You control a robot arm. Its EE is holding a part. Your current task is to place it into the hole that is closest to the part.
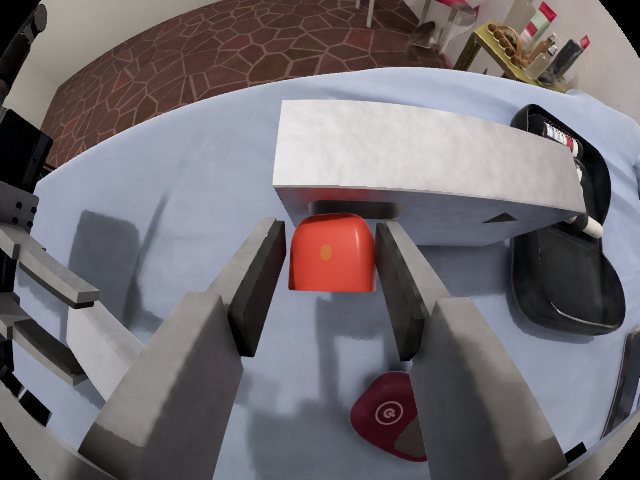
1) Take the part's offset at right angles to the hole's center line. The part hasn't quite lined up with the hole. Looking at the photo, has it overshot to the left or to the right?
It has overshot to the left.
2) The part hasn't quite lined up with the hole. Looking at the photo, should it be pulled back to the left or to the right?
It should be pulled back to the right.
